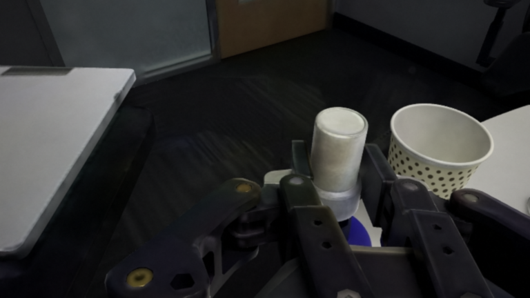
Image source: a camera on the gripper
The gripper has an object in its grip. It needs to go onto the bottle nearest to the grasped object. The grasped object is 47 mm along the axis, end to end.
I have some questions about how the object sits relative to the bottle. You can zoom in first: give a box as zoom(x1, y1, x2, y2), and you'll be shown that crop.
zoom(160, 50, 400, 290)
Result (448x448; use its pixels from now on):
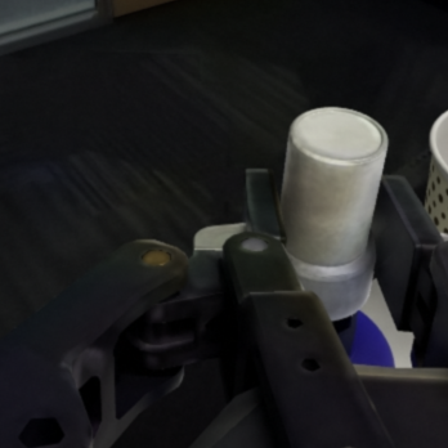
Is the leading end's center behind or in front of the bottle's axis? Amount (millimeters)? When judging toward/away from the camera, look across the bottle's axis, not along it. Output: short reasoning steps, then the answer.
Leading end at [313, 279], bottle at [318, 309]
Gap along the axis ≈ 20.0 mm
Pushed straight on, it lands at [306, 327]
Its miss has a component of 19.8 px toward the viewer
Scale that way ≈ 2.72 px/mm
Offset = 19.8 / 2.72 = 7.3 mm
Answer: In front, 7.3 mm
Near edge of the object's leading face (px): [306, 321]
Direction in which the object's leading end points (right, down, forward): [-0.01, 0.77, 0.64]
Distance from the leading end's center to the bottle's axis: 7.7 mm
